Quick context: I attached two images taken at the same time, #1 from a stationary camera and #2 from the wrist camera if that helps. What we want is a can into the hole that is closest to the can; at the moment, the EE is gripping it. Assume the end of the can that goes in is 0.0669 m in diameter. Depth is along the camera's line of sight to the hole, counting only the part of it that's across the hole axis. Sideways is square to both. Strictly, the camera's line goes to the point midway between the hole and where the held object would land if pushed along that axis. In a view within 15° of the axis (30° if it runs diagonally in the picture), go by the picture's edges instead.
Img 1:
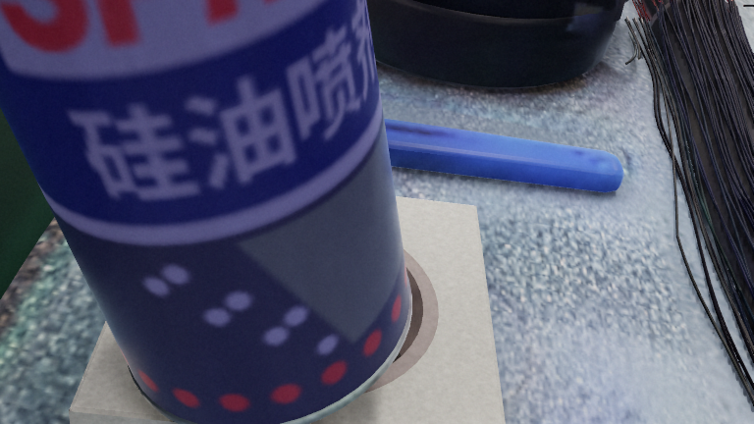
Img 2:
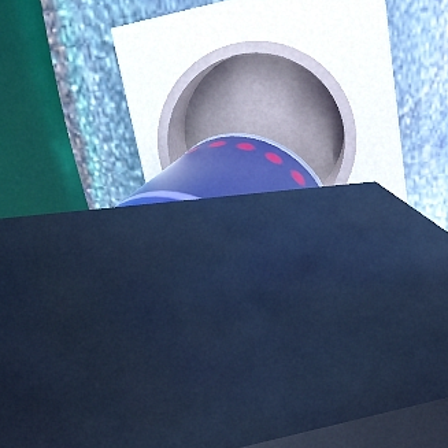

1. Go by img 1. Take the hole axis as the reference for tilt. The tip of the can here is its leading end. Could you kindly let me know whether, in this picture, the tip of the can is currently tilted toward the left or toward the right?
The tip is tilted toward the right.
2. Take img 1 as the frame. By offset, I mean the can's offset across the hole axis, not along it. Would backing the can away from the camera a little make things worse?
No
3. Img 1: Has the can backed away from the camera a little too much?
No
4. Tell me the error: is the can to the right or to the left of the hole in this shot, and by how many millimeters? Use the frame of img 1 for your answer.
To the left, 6.3 millimeters
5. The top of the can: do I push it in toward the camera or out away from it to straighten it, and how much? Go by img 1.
Out away from the camera, 5 degrees
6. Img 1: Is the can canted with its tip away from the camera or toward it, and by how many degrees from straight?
Tip away from the camera, 5°
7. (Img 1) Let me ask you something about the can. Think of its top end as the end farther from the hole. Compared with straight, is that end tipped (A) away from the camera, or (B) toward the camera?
B
